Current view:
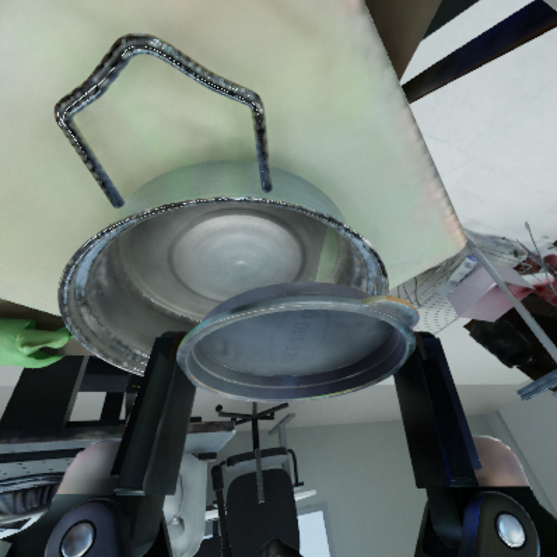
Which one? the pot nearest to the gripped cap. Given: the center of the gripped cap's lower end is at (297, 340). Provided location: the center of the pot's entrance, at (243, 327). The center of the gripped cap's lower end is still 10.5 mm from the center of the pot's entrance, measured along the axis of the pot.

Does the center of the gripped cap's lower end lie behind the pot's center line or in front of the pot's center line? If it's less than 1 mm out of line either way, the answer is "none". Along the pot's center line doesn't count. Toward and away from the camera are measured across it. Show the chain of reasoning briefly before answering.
Leading end at (297, 340), pot at (243, 327)
Gap along the axis ≈ 10.5 mm
Pushed straight in, it lands at (292, 312)
Its miss has a component of 8.8 px toward the viewer
Scale that way ≈ 1.64 px/mm
Offset = 8.8 / 1.64 = 5.4 mm
=> in front
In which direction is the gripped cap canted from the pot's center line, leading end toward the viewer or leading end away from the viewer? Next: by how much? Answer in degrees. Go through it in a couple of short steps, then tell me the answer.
If it were straight, the gripped cap would be seen about 62° from end-on
It's seen about 63° from end-on
Its tail end leans 63 - 62 = 1° away from the viewer, so its leading end points toward the viewer
=> toward, 1°
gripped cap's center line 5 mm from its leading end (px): (298, 355)
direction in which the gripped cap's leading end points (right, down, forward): [-0.08, -0.80, 0.60]
